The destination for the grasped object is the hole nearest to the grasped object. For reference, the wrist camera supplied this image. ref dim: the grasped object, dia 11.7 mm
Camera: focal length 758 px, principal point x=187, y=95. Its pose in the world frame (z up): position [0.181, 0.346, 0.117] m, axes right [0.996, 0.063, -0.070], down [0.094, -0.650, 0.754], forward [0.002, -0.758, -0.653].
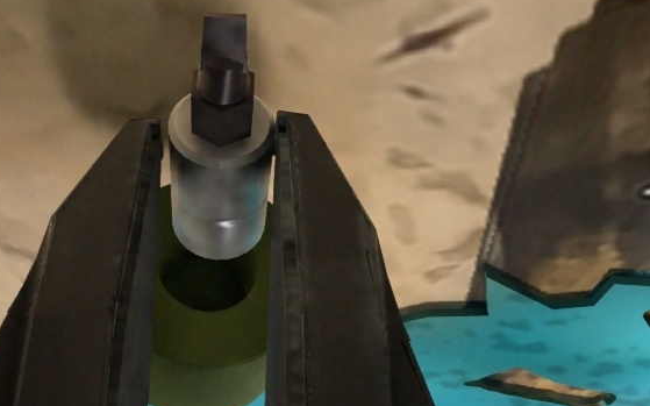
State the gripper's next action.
Tilt the grasped object's back end 4.5 degrees to the right, pivoting on its leading end. Move the grasped object 5.1 mm further from the camera. Then slide it straight in.

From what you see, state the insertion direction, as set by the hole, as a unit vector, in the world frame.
[0.00, -1.00, 0.00]

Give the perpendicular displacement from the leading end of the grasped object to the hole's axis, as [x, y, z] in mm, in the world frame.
[0.0, 0.0, -5.1]

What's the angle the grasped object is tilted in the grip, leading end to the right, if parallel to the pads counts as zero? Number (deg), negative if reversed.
0.3

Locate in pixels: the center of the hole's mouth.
x=207, y=264

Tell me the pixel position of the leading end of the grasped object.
x=218, y=221

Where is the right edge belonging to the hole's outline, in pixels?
x=257, y=273

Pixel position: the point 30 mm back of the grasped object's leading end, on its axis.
x=224, y=53

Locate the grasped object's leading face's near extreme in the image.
x=211, y=261

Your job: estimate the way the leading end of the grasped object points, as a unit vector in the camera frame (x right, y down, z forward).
[0.01, 0.67, 0.74]

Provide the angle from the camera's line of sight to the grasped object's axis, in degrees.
33.0 degrees

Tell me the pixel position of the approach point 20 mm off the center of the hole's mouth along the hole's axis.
x=219, y=191

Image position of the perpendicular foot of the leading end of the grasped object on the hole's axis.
x=220, y=188

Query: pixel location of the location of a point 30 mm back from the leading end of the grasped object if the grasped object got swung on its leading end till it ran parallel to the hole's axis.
x=247, y=60

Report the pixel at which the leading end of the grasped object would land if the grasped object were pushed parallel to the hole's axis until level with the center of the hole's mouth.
x=205, y=294

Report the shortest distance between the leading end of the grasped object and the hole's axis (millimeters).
5.1 mm
